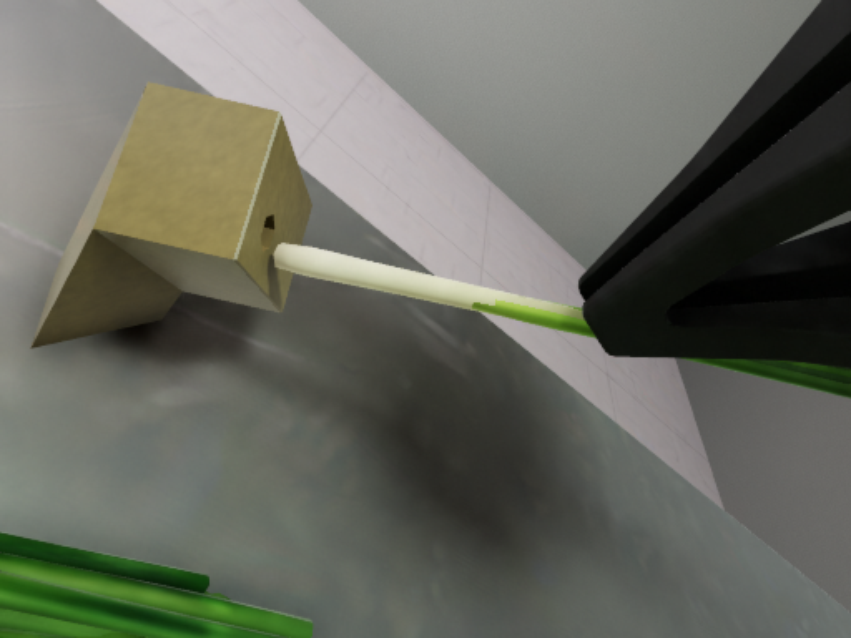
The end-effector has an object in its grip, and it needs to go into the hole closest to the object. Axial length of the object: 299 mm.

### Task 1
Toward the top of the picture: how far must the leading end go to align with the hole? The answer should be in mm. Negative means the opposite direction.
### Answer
4

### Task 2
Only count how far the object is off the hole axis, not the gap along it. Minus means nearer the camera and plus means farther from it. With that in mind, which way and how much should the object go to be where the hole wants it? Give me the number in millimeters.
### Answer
-4 mm

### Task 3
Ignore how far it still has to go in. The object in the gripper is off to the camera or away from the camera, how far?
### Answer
Away from the camera, 4 mm.
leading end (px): (273, 253)
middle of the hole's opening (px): (267, 232)
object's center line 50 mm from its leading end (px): (490, 301)
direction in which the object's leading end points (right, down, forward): [-0.98, -0.21, 0.00]
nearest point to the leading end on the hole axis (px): (272, 233)
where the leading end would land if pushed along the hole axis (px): (269, 252)
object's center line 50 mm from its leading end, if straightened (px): (490, 302)
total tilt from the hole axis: 1 degree
